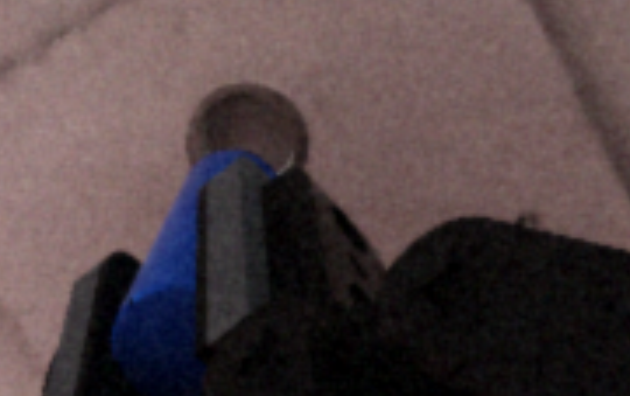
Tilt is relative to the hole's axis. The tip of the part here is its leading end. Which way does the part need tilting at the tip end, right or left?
Left
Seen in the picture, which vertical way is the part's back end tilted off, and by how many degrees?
Down, 7°
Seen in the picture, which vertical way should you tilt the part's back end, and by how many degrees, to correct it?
Up, 7°
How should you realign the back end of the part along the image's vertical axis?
Tilt it up
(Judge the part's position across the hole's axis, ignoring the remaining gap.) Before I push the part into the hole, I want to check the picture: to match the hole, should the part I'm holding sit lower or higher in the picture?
higher
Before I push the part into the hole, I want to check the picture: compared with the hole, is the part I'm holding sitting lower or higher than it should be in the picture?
lower
